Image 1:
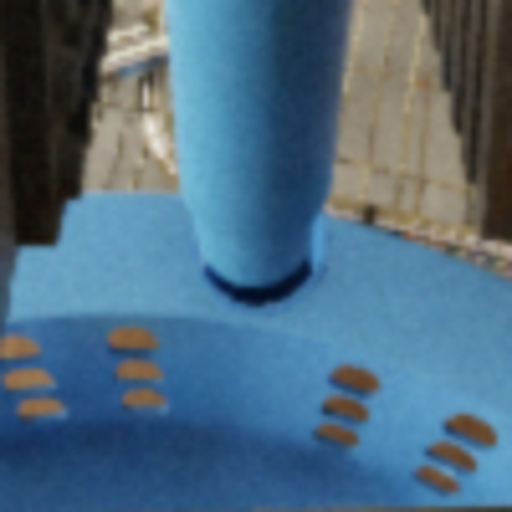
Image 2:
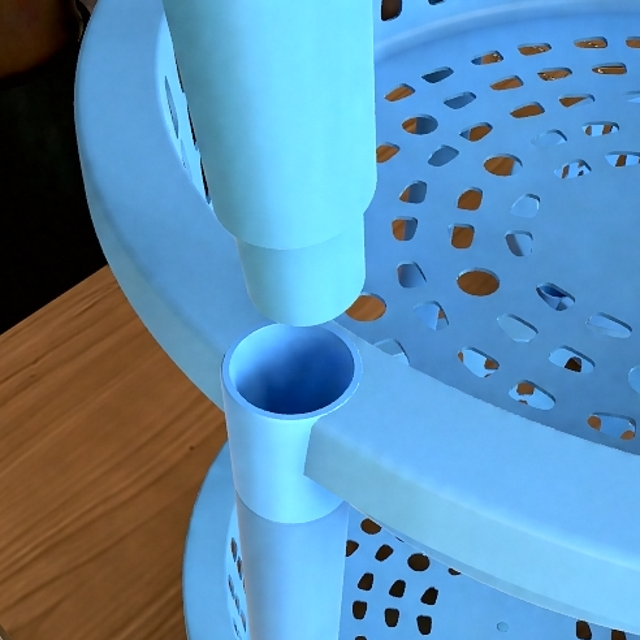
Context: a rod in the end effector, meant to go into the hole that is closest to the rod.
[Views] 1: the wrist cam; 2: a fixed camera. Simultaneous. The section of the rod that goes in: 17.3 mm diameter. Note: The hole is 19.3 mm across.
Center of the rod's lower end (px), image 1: (255, 228)
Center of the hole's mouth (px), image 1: (259, 238)
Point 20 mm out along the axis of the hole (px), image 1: (260, 202)
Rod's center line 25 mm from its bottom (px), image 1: (256, 145)
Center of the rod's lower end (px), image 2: (305, 281)
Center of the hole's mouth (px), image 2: (291, 366)
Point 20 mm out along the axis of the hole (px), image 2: (290, 269)
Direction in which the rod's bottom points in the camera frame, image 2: [0.18, 0.45, 0.87]
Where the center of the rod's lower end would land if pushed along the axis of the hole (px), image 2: (305, 358)
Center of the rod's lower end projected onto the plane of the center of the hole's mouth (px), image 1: (254, 256)

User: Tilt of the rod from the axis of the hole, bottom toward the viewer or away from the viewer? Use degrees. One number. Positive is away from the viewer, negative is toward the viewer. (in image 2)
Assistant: 8

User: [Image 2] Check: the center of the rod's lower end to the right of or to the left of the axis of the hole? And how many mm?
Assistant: 2.2 mm right

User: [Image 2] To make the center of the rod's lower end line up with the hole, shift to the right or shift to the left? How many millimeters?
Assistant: 2.2 mm left

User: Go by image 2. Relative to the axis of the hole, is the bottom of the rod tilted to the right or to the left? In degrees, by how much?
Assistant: 6° right

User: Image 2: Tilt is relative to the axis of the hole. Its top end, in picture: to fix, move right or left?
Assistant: right

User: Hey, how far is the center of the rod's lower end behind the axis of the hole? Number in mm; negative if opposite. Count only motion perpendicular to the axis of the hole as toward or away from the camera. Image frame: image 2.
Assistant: 1.7

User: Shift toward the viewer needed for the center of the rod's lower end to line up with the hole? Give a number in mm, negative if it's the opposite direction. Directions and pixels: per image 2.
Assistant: 1.7
